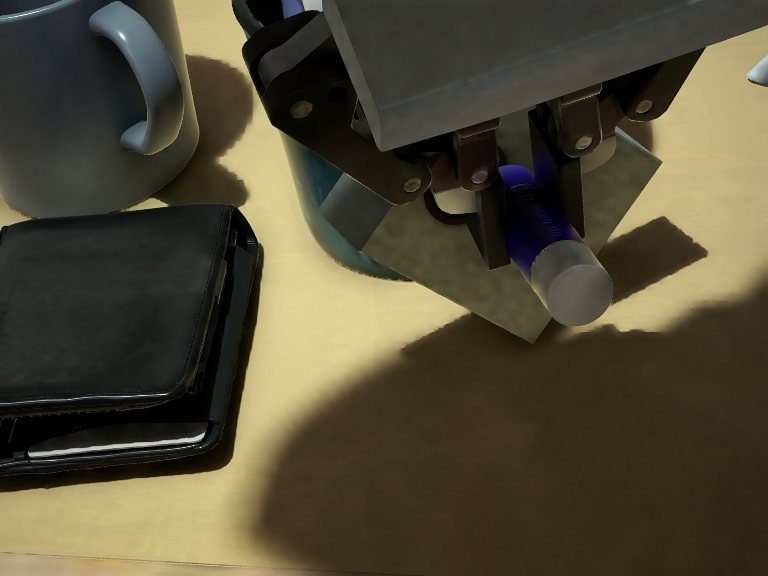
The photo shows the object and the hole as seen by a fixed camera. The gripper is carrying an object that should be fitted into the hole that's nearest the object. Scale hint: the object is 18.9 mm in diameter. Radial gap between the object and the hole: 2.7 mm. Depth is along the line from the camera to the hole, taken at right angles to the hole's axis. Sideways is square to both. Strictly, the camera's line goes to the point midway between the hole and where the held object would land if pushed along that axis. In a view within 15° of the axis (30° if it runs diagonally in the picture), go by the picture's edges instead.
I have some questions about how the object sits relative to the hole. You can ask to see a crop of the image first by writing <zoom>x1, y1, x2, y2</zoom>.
<zoom>370, 70, 690, 390</zoom>
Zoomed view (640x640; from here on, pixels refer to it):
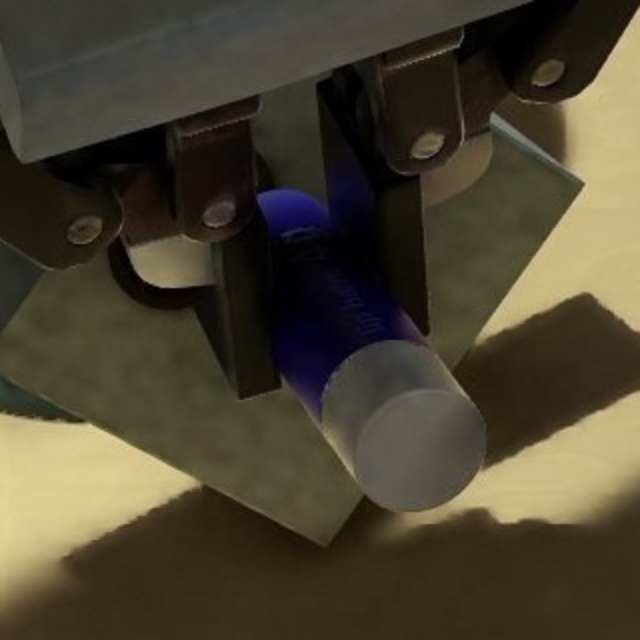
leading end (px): x=274, y=248
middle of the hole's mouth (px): x=192, y=223
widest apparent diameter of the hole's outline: 169 px
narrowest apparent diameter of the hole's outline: 126 px
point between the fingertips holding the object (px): x=311, y=324
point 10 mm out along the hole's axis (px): x=226, y=253
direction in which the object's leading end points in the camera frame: [-0.25, -0.44, 0.86]
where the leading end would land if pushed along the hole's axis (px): x=253, y=229
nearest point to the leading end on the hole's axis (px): x=213, y=241
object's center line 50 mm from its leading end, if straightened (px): x=459, y=408
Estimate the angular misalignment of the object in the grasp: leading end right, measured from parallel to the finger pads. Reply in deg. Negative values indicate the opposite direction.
0
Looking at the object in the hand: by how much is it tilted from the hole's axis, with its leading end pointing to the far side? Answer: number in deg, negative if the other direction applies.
13
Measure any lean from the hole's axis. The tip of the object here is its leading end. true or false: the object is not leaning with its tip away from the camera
false
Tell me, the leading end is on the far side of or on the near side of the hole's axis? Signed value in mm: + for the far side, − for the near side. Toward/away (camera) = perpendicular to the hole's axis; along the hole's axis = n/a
9.7
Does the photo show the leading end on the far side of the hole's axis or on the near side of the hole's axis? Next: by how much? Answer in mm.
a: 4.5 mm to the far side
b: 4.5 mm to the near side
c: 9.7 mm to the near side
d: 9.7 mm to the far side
d
